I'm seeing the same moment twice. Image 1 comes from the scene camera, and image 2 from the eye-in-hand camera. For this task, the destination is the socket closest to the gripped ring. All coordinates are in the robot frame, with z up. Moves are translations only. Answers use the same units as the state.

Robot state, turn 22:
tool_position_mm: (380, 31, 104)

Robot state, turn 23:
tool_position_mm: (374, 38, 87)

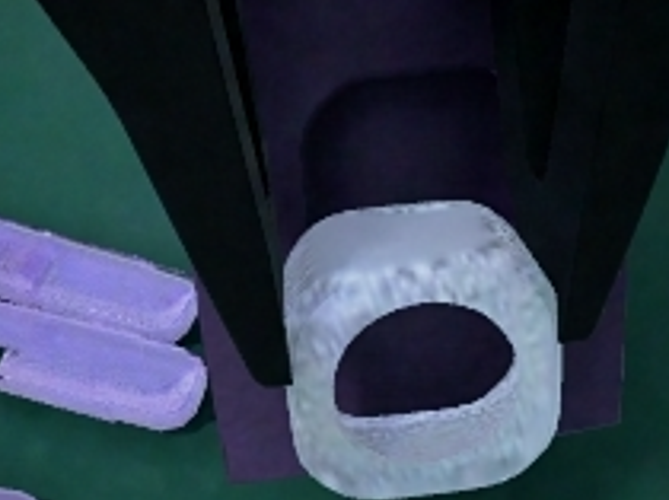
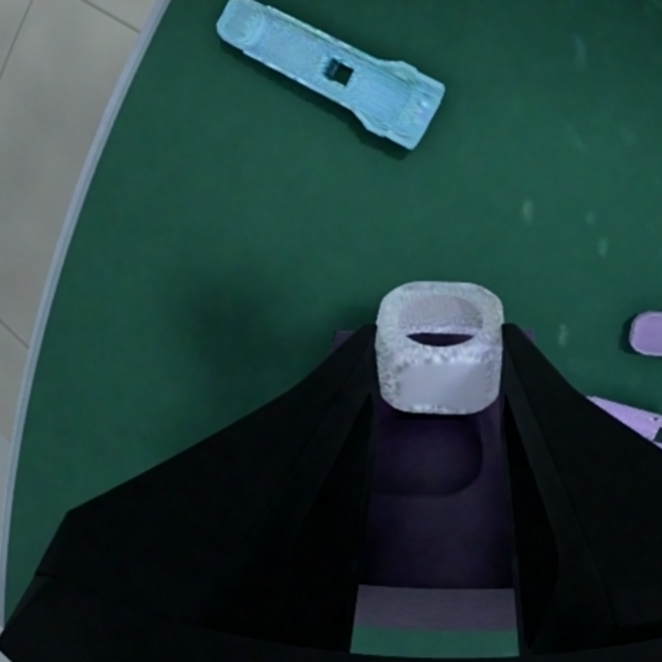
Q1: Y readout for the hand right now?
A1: 38 mm
